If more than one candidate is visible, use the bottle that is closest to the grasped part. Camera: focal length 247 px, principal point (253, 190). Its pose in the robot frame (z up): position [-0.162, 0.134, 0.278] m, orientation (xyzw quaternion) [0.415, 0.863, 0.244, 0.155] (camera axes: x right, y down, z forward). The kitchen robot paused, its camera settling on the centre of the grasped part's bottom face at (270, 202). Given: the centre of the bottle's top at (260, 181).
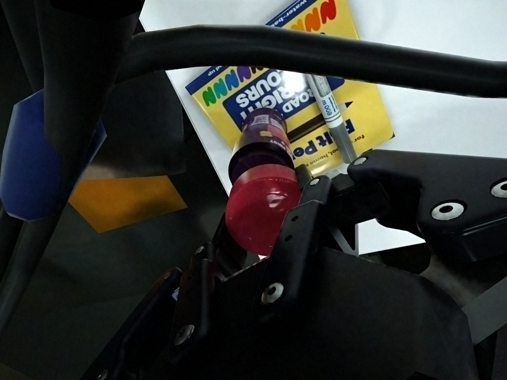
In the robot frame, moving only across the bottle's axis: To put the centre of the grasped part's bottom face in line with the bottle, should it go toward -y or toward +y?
-y
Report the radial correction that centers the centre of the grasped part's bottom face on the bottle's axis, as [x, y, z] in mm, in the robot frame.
[6.6, -3.6, 0.0]
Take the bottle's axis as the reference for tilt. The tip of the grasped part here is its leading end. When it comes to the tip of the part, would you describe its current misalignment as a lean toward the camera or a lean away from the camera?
Away
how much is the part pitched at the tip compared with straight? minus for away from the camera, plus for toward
-9°
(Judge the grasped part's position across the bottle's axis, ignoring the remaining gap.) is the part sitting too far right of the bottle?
yes
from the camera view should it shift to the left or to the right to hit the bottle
to the left
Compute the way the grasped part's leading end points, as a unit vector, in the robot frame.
[0.14, 0.06, -0.99]
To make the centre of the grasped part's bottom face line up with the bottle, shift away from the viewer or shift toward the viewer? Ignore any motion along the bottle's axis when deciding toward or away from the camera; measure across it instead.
away
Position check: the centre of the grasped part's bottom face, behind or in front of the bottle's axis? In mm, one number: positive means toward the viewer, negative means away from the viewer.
3
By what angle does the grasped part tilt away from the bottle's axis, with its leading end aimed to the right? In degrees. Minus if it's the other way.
-2
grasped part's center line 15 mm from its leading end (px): (271, 215)
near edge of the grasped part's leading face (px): (272, 163)
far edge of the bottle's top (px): (259, 205)
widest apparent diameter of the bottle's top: 60 px
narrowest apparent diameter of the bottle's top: 51 px
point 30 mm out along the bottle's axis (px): (258, 207)
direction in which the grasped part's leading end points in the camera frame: [0.02, -0.42, 0.91]
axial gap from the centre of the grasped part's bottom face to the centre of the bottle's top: 29 mm
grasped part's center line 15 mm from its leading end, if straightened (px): (269, 218)
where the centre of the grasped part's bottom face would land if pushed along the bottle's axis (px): (270, 178)
